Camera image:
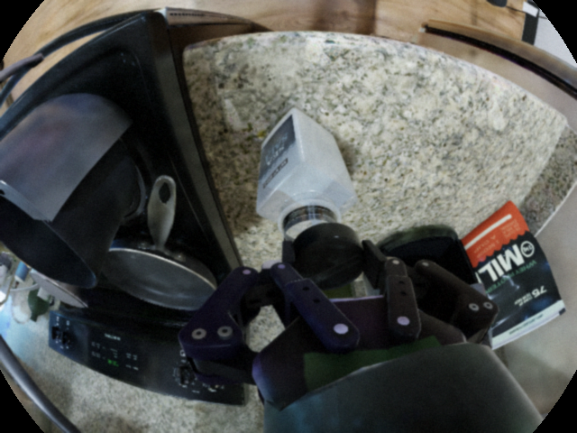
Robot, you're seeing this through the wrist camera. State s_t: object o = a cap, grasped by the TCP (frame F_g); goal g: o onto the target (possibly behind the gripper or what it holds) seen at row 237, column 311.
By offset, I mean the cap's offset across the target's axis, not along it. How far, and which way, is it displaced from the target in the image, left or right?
10 mm right

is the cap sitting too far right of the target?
yes

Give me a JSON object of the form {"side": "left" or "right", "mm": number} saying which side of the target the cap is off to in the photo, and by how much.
{"side": "right", "mm": 10}

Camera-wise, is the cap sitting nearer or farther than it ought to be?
nearer

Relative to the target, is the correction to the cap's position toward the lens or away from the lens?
Away from the lens

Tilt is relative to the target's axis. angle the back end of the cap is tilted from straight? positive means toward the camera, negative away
+13°
